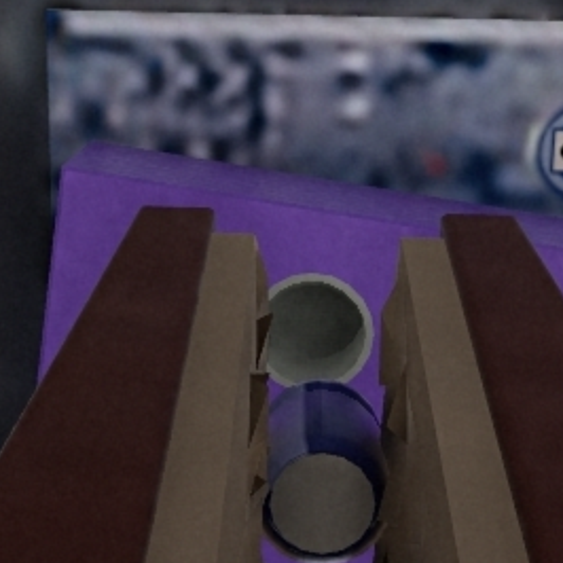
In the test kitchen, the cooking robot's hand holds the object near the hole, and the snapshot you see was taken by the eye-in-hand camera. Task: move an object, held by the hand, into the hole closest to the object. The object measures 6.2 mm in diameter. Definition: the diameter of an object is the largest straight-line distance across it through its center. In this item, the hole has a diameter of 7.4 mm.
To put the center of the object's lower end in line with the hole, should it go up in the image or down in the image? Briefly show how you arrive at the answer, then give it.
Leading end at [320, 435], hole at [311, 333]
Gap along the axis ≈ 26.4 mm
Pushed straight in, it lands at [324, 310]
Its miss has a component of 23.6 px up in the image
Scale that way ≈ 14.07 px/mm
Offset = 23.6 / 14.07 = 1.7 mm
So: down
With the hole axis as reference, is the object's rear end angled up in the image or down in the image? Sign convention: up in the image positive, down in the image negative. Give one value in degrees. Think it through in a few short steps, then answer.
Leading end at [320, 435]
10 mm back along its center line: [322, 497]
If it were straight, that would be at [317, 508]
The difference has a component of 10.6 px up in the image
At about 20.84 px/mm, that's 10.6 / 20.84 = 0.5 mm
Its rear end leans asin(0.5 / 10) = 3° that way, so its leading end points down in the image
So: +3
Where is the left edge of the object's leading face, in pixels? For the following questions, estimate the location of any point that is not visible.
[258, 435]
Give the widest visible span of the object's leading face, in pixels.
123
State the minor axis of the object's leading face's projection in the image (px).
117
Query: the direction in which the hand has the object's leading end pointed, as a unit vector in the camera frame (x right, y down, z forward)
[0.00, -0.24, 0.97]
